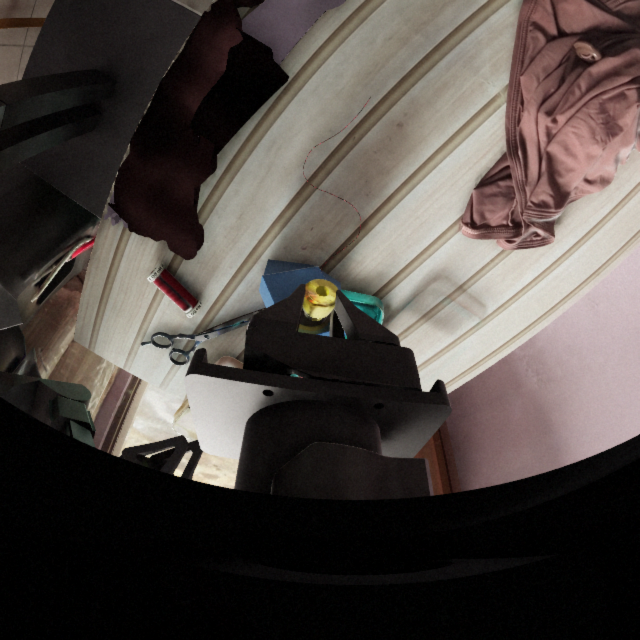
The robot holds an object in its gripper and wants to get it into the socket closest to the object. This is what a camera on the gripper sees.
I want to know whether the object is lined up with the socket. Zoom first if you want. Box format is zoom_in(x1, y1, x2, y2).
zoom_in(260, 280, 360, 380)
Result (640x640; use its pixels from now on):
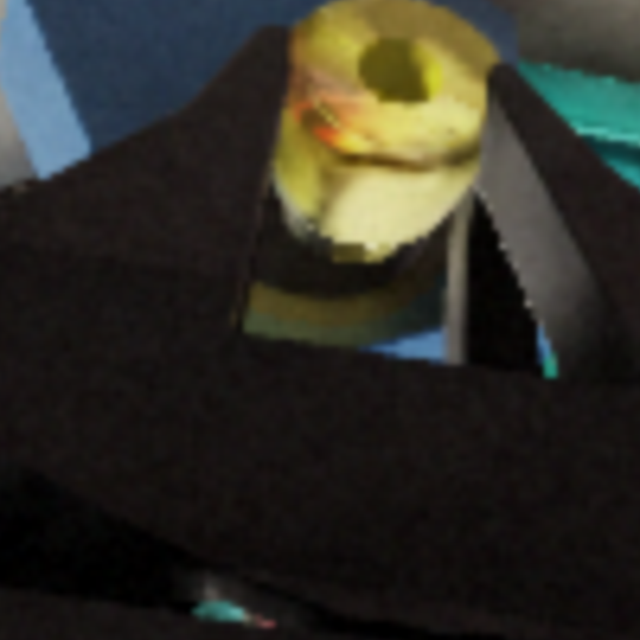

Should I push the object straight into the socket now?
Not yet. Move the object 4 mm left and 4 mm to the far side. Then push it straight in.
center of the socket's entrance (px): (309, 192)
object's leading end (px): (347, 211)
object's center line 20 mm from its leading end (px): (394, 89)
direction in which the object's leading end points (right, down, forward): [-0.24, 0.57, 0.79]
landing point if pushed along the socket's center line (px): (337, 233)
